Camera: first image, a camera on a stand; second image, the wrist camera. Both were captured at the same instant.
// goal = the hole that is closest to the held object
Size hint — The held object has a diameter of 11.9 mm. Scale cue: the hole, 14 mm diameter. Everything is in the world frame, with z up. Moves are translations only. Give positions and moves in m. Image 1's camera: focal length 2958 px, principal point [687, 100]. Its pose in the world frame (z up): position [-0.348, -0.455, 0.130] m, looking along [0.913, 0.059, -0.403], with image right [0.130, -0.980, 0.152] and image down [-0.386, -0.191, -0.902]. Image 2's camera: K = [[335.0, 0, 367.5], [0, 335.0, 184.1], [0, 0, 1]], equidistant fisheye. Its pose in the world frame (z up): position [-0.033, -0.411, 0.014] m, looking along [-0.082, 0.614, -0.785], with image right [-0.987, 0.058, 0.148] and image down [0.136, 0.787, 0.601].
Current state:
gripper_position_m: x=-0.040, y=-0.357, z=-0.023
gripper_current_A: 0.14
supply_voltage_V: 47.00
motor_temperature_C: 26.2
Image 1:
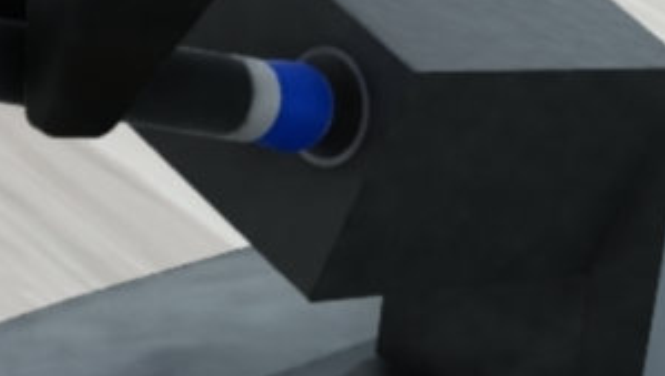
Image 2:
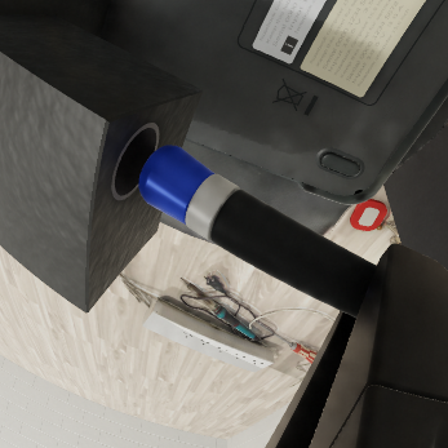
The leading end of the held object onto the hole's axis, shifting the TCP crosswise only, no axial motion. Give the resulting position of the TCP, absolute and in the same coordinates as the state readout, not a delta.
x=-0.040, y=-0.356, z=-0.023

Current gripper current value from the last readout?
0.14 A

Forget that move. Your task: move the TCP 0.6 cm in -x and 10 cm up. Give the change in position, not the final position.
x=-0.006, y=0.000, z=0.100
